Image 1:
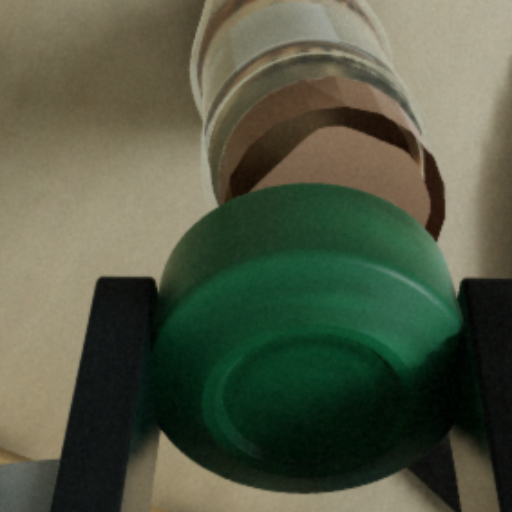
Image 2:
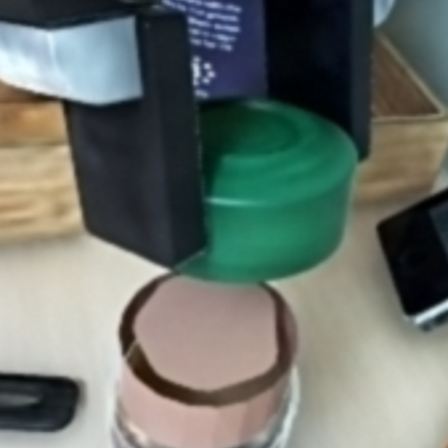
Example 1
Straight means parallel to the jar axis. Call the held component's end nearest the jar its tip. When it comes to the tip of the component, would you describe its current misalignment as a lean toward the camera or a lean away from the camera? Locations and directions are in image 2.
Toward
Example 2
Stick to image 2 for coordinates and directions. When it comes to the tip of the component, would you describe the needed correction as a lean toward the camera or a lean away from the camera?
Away
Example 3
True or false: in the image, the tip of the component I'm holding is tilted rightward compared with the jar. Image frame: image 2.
True
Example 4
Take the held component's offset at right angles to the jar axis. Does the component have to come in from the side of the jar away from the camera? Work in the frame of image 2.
Yes
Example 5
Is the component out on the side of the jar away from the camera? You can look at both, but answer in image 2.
Yes
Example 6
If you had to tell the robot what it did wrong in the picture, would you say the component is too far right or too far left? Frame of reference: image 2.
I'd say it's too far right.
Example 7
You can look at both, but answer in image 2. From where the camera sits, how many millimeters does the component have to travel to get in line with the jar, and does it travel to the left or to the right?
2.5 mm, to the left
